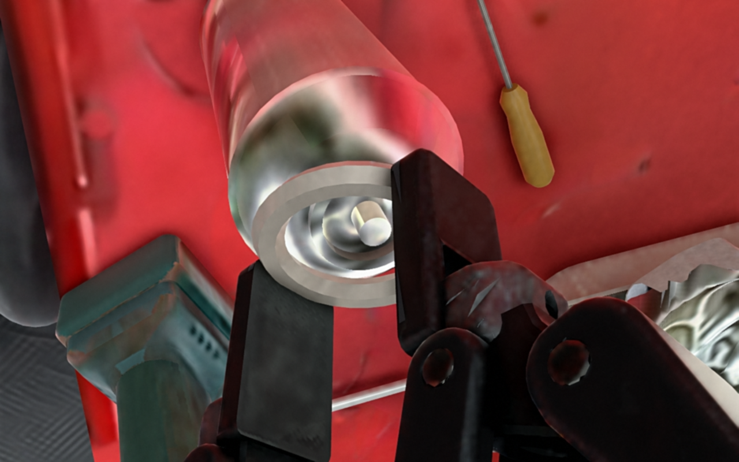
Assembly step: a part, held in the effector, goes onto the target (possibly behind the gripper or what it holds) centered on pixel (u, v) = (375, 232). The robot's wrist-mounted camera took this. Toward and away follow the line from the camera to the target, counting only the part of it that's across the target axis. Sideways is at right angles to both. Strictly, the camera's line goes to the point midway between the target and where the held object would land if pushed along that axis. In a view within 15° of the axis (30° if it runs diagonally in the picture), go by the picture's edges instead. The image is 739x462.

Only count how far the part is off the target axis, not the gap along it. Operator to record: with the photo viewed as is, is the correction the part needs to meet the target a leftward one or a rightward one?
Rightward
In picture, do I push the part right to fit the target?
Yes
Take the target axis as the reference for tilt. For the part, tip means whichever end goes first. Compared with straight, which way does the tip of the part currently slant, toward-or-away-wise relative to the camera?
Toward the camera
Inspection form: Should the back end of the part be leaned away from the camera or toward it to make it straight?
The back end should be leaned 11.8° toward the camera.
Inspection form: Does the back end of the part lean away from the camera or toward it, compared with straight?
The back end leans 11.8° away from the camera.
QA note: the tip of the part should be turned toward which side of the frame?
Left
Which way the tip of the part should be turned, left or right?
It should be turned to the left.
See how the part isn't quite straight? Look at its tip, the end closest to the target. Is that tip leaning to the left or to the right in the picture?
Right
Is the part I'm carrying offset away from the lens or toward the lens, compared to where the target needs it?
It's offset toward the lens.
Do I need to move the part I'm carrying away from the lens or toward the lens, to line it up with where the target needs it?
I need to move it away from the lens.
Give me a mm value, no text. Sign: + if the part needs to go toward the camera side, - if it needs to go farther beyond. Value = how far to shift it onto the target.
-19.7
